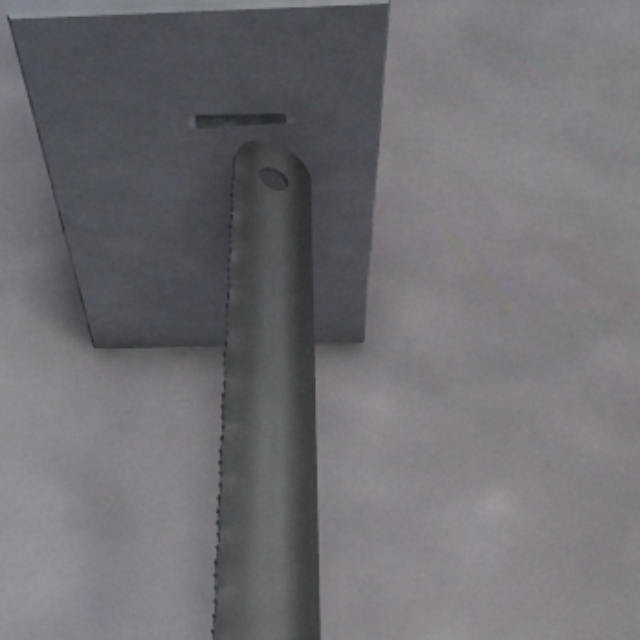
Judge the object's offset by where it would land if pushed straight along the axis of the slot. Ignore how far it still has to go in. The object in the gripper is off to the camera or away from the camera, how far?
Away from the camera, 1.8 mm.

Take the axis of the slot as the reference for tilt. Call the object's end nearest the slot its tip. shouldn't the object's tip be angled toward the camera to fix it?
yes

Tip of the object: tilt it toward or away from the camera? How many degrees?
Toward, 6°

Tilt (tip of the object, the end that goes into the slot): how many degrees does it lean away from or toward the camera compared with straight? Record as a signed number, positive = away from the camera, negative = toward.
6°

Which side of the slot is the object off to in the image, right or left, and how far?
Right, 4.0 mm

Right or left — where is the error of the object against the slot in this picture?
Right
